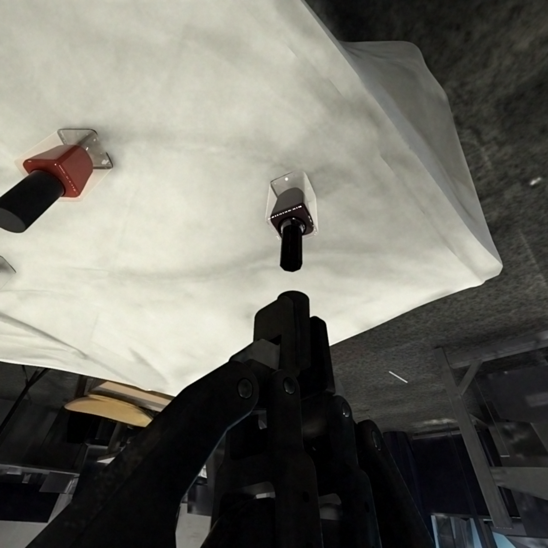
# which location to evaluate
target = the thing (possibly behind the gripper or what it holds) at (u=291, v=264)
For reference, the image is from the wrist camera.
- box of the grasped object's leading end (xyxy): [276, 289, 309, 309]
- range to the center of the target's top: 15.1 cm
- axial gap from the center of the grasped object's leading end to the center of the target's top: 21 mm
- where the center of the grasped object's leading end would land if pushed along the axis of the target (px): [293, 269]

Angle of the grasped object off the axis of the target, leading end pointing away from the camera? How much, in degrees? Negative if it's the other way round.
0

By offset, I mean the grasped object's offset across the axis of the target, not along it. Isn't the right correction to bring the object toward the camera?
Yes

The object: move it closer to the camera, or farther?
Closer
